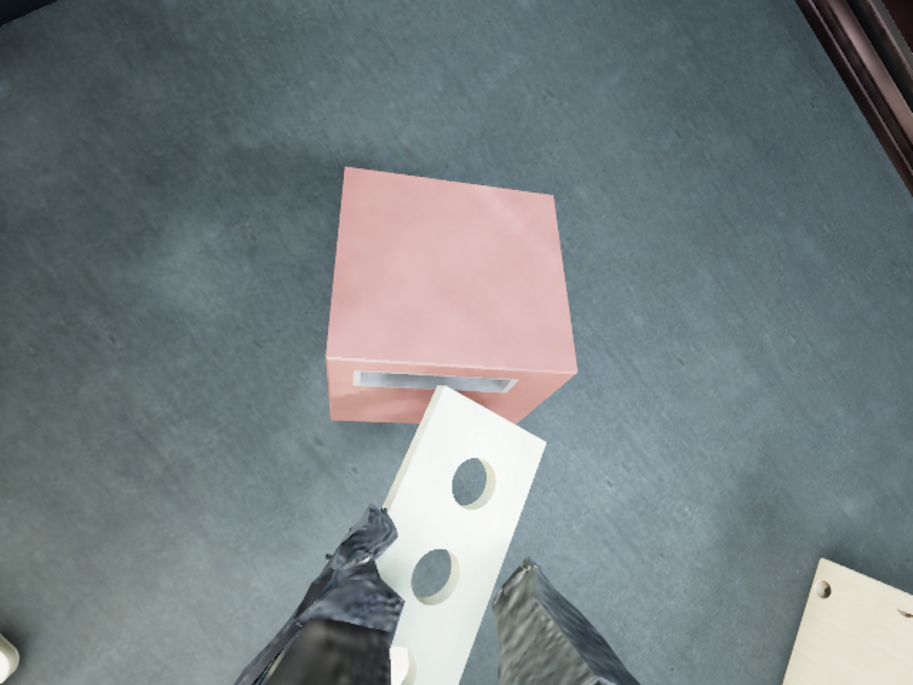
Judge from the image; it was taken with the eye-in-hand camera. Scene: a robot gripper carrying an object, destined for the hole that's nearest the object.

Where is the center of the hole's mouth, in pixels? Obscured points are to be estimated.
(435, 382)

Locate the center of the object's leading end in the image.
(494, 414)

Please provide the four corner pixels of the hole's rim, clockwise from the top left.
(360, 371), (512, 379), (501, 392), (359, 385)

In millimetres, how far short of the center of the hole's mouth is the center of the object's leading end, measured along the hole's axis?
8.5 mm

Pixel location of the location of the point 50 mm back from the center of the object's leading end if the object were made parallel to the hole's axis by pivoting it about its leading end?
(509, 678)

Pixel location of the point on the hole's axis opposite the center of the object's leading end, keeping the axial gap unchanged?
(435, 417)

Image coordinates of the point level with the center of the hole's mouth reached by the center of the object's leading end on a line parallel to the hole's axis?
(492, 379)

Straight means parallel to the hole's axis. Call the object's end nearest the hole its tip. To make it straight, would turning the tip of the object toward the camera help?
No

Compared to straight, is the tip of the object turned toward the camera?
Yes

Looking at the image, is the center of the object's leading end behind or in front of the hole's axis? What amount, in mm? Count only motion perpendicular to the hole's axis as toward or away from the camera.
In front, 0.8 mm

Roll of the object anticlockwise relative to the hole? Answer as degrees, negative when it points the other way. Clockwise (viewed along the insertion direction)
-20.1

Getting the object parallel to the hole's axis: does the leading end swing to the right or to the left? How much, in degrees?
Left, 24.9°
